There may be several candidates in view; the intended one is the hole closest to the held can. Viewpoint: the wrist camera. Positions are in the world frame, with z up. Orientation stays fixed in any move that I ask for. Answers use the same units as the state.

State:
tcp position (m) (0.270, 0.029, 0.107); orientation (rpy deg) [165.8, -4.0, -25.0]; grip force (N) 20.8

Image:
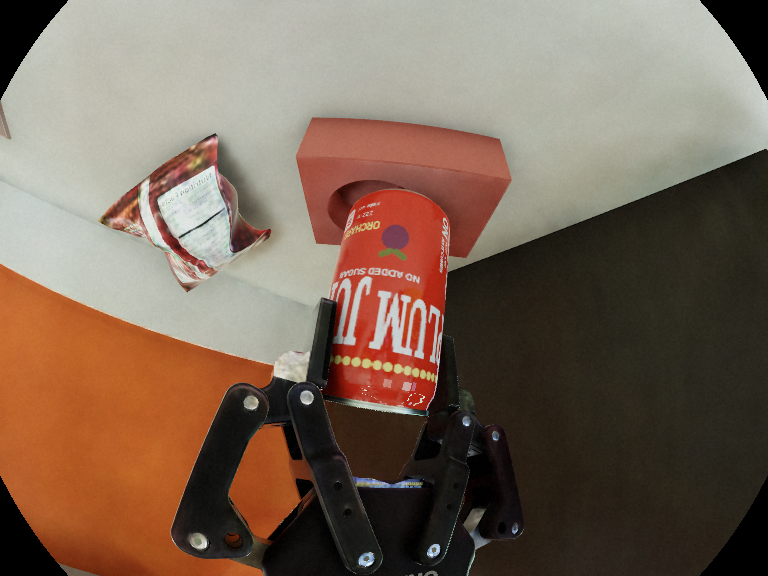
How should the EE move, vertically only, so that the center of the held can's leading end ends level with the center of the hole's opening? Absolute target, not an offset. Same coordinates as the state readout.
(0.270, 0.029, 0.100)
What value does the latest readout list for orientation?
[165.8, -4.0, -25.0]
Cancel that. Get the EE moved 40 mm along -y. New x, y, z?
(0.270, -0.011, 0.107)
